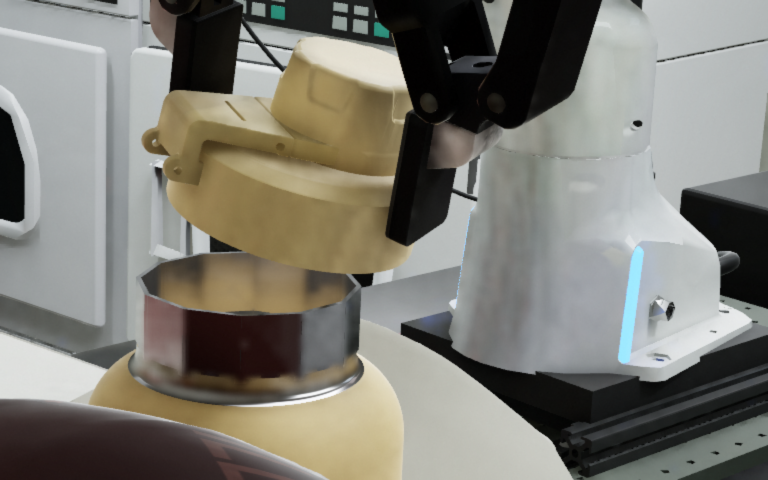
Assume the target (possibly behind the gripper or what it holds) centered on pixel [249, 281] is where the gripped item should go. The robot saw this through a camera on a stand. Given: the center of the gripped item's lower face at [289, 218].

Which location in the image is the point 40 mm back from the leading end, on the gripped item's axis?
[327, 83]
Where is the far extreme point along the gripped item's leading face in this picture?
[292, 176]
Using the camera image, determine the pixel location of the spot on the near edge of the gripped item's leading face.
[286, 266]
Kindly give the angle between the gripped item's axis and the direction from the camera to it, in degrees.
70°
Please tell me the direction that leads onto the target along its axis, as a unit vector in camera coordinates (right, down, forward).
[-0.04, 0.96, 0.26]
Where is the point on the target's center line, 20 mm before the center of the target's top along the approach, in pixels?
[251, 212]
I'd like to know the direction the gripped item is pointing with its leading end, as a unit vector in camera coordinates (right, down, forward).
[-0.27, 0.90, 0.35]
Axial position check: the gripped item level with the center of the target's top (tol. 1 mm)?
no
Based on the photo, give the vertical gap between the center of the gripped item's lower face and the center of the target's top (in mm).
20.4 mm
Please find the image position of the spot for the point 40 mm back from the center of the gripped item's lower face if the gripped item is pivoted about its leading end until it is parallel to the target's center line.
[294, 74]
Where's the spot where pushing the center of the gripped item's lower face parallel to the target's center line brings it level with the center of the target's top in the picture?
[287, 289]
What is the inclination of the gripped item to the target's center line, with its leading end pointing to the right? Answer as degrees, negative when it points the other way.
-13
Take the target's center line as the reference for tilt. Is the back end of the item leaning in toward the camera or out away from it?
toward
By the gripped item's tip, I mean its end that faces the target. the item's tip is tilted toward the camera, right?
no
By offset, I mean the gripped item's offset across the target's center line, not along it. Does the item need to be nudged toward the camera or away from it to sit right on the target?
Away from it
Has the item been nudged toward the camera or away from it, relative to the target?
Toward it
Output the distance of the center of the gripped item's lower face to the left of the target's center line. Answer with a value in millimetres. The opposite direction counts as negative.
-10.6
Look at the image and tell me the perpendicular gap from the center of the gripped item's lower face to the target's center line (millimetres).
12.3 mm
